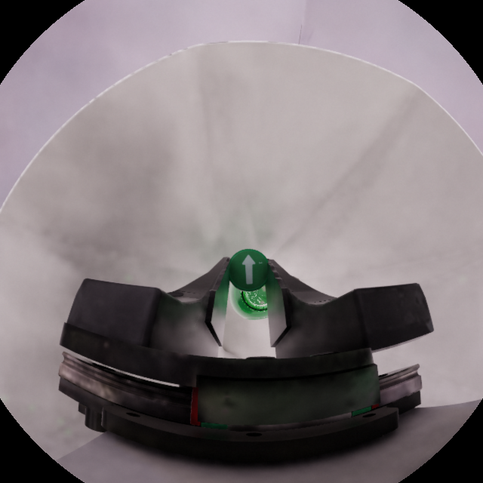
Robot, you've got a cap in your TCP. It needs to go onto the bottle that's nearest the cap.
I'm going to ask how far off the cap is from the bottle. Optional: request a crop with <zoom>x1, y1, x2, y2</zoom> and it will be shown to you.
<zoom>180, 220, 300, 340</zoom>
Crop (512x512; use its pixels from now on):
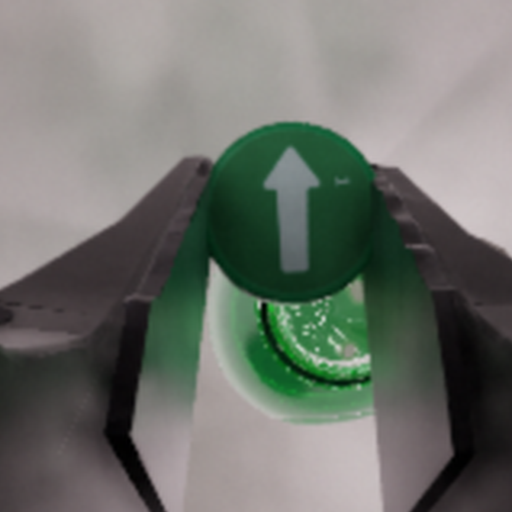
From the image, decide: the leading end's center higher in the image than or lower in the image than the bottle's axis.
Higher
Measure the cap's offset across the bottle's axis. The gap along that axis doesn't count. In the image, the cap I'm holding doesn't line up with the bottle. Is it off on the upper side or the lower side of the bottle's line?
upper
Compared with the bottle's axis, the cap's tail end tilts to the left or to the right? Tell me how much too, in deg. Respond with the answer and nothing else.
Right, 1 degree
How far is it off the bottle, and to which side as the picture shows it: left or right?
9.7 mm to the left
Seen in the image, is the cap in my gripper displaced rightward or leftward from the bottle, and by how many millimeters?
Leftward, 9.7 mm
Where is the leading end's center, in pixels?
(290, 219)
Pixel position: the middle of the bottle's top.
(347, 303)
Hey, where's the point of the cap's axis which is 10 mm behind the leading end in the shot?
(292, 212)
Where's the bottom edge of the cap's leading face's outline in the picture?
(291, 306)
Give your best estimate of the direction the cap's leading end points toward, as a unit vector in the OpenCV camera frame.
[0.01, 0.26, 0.97]
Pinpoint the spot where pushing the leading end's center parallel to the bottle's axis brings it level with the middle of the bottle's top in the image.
(290, 220)
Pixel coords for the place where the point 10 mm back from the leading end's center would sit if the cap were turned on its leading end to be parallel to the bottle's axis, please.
(291, 211)
